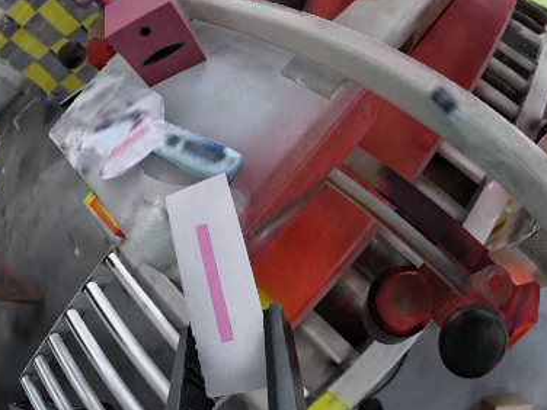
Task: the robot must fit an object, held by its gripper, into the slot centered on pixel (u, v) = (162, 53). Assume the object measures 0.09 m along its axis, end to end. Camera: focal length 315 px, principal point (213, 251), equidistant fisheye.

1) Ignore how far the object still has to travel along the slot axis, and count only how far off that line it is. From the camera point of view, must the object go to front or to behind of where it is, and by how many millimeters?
To behind, 9 mm
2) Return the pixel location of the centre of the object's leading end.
(193, 184)
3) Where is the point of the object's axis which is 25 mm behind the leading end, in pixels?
(205, 235)
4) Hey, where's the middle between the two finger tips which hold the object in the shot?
(236, 331)
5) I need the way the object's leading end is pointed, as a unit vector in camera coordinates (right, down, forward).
[-0.22, -0.93, 0.29]
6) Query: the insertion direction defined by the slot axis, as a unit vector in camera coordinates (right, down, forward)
[-0.23, -0.92, 0.30]
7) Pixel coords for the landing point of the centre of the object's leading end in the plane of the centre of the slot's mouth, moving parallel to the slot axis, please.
(159, 43)
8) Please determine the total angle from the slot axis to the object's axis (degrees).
1
